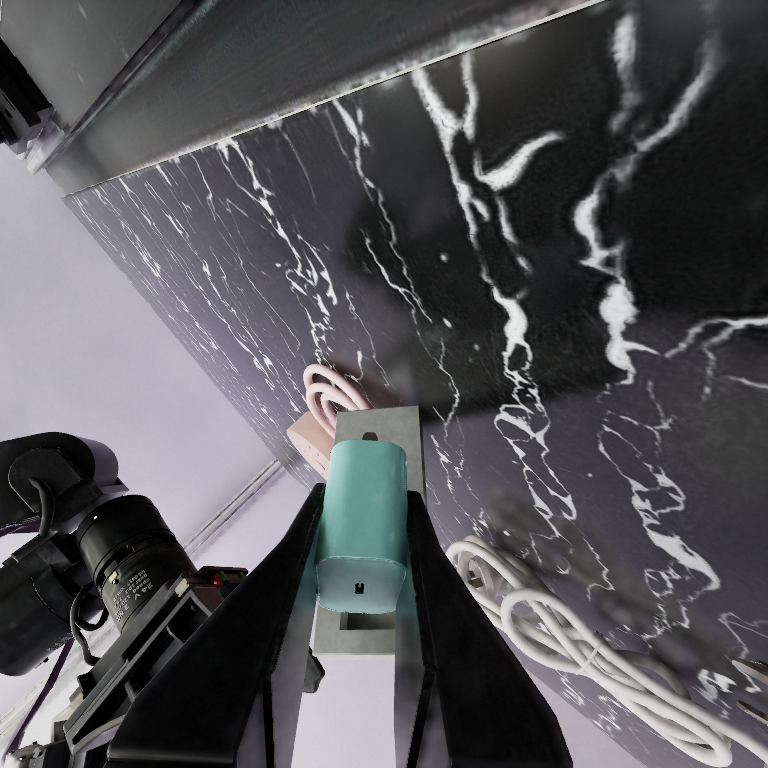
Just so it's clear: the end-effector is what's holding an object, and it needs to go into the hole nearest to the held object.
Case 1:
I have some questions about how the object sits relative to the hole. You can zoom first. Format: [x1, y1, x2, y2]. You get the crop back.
[270, 470, 520, 720]
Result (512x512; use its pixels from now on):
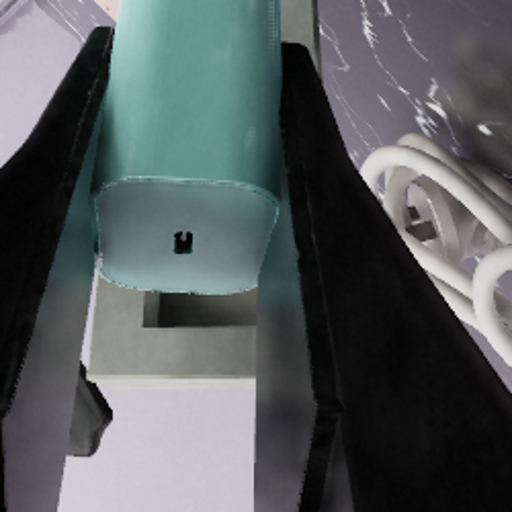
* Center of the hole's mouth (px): (214, 211)
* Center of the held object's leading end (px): (187, 171)
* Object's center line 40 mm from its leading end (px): (197, 53)
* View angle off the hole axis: 17°
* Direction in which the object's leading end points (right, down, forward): [-0.08, 0.74, 0.67]
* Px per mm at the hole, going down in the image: 5.0
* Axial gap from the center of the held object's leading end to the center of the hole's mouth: 28.9 mm
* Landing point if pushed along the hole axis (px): (214, 211)
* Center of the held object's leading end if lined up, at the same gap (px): (187, 171)

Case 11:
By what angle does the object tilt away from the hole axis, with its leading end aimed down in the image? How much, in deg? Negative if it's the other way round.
8

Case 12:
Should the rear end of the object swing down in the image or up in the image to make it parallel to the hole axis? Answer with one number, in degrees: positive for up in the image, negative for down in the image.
-8

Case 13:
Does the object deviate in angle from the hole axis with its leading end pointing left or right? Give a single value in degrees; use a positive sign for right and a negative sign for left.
-13

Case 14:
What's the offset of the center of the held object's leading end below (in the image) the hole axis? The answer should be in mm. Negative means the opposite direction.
0.0
